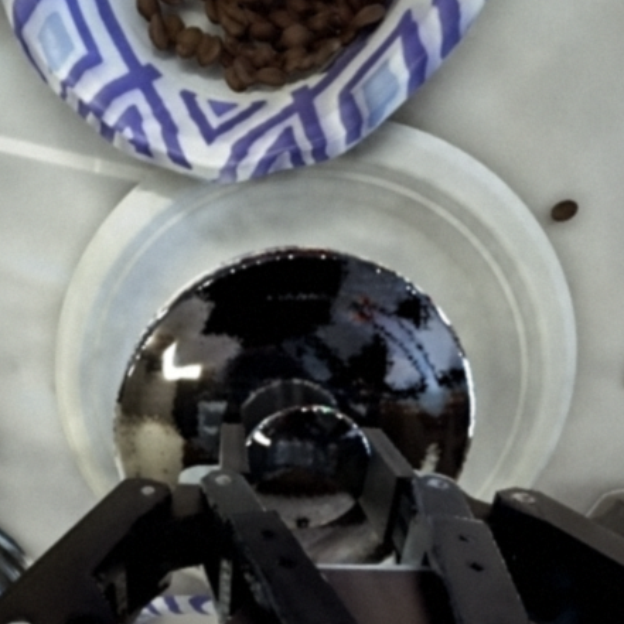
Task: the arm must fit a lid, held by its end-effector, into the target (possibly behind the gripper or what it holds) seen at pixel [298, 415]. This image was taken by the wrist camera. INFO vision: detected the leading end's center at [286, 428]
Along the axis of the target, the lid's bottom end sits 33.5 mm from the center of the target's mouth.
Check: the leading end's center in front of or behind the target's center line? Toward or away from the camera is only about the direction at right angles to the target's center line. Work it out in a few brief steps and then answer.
Leading end at [286, 428], target at [298, 415]
Gap along the axis ≈ 33.5 mm
Pushed straight in, it lands at [287, 396]
Its miss has a component of 19.1 px toward the viewer
Scale that way ≈ 2.07 px/mm
Offset = 19.1 / 2.07 = 9.2 mm
Answer: In front
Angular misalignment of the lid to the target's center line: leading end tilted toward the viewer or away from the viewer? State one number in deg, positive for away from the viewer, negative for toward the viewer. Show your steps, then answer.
Leading end at [286, 428]
30 mm back along its center line: [299, 458]
If it were straight, that would be at [284, 466]
The difference has a component of 7.3 px toward the viewer
At about 2.62 px/mm, that's 7.3 / 2.62 = 2.8 mm
Its back end leans asin(2.8 / 30) = 5° that way, so its leading end points away from the viewer
Answer: 5
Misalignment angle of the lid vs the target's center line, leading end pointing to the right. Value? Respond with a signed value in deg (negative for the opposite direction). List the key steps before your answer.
Leading end at [286, 428]
30 mm back along its center line: [299, 458]
If it were straight, that would be at [284, 466]
The difference has a component of 14.5 px to the right
At about 3.03 px/mm, that's 14.5 / 3.03 = 4.8 mm
Its back end leans asin(4.8 / 30) = 9° that way, so its leading end points to the left
Answer: -9
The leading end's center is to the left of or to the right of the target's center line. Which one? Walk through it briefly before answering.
Leading end at [286, 428], target at [298, 415]
Gap along the axis ≈ 33.5 mm
Pushed straight in, it lands at [287, 396]
Its miss has a component of 10.9 px to the left
Scale that way ≈ 2.25 px/mm
Offset = 10.9 / 2.25 = 4.8 mm
Answer: Left
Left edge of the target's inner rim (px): [90, 415]
